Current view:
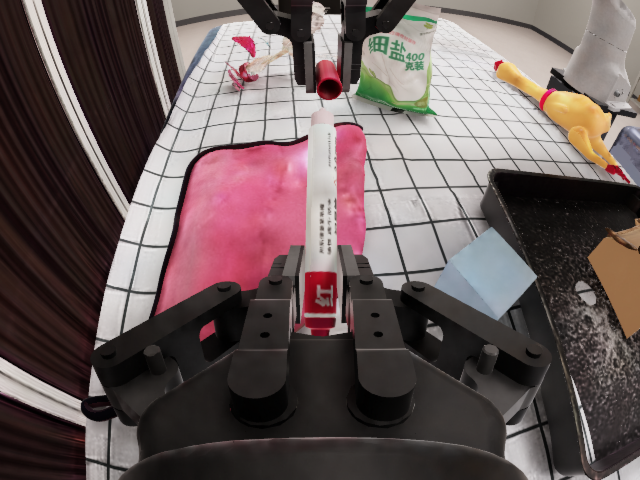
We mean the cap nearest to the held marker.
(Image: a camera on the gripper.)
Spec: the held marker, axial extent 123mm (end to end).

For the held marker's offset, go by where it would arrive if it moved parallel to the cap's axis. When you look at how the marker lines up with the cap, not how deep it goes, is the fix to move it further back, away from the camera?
Yes

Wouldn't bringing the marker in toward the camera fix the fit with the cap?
No

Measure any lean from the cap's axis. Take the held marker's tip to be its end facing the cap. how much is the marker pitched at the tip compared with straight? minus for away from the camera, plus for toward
+24°

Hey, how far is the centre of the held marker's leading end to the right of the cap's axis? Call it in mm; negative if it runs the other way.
-6.0

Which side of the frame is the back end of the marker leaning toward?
Left

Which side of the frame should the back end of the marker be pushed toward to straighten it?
Right

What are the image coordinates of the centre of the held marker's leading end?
[322, 108]

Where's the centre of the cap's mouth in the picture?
[329, 89]

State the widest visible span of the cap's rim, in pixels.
22 px

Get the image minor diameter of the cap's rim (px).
19 px

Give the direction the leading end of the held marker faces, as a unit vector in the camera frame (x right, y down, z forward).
[0.01, -0.98, 0.22]

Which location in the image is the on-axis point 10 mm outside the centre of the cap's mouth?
[330, 96]

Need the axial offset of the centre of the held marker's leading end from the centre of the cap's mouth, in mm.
25.1 mm

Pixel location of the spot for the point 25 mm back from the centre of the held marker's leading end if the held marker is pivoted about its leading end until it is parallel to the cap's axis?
[325, 131]

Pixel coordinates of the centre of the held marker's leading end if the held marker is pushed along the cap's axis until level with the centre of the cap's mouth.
[319, 89]

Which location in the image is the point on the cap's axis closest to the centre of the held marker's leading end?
[333, 108]

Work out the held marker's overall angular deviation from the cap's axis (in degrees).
25°

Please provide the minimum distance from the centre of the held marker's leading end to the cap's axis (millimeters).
6.1 mm
